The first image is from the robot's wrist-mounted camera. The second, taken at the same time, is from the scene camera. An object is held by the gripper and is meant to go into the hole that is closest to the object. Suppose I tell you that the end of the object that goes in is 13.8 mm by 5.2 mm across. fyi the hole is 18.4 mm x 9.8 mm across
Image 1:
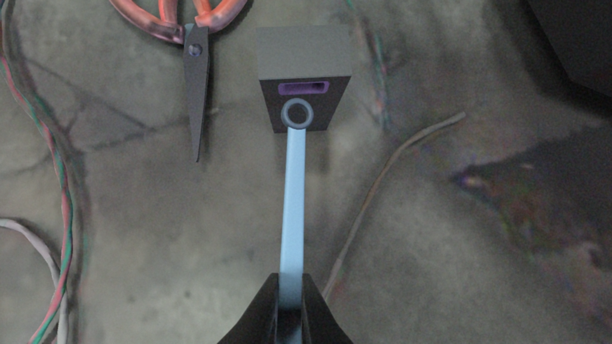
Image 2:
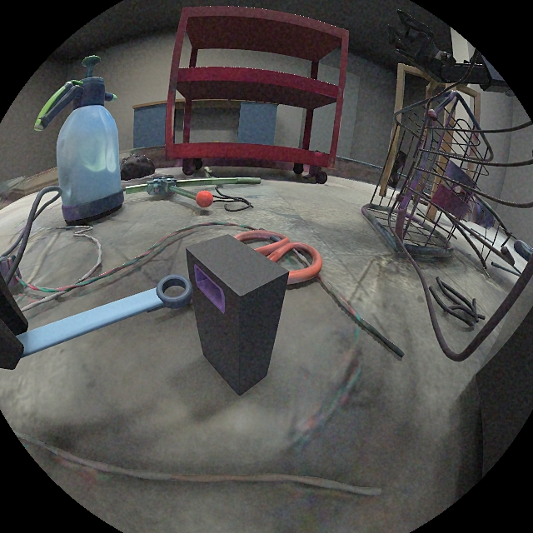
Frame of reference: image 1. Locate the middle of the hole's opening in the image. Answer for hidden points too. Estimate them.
x=303, y=88

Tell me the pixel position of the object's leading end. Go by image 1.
x=297, y=99

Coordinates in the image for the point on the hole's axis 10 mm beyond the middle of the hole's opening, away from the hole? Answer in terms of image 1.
x=305, y=110

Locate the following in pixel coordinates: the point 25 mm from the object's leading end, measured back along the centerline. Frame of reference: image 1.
x=295, y=156

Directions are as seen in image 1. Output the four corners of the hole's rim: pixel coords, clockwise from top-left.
x=282, y=84, x=325, y=82, x=322, y=92, x=283, y=94

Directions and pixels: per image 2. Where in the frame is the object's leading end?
x=191, y=285

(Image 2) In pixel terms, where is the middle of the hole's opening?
x=208, y=287

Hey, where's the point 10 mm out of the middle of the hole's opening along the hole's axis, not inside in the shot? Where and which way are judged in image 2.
x=185, y=297

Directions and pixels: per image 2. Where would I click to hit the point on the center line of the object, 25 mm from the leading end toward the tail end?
x=129, y=306

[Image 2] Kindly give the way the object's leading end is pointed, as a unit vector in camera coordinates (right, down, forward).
[0.78, -0.28, 0.56]

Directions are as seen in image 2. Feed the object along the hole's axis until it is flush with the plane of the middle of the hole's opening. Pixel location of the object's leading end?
x=204, y=280

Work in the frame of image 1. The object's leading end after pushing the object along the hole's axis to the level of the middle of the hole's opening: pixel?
x=297, y=86

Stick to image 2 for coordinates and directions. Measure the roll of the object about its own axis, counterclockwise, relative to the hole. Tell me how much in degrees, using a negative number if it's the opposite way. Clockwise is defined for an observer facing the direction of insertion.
-11

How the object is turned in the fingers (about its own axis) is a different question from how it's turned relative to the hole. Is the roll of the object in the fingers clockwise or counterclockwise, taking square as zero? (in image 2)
Clockwise

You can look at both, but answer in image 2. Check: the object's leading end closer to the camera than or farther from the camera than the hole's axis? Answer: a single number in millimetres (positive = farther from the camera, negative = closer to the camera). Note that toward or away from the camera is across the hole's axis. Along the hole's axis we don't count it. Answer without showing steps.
+0.9

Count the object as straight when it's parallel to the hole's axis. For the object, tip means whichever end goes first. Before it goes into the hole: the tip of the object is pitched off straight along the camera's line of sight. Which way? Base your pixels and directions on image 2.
Toward the lens

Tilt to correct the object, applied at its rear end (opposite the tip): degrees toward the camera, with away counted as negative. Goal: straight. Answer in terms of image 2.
5°
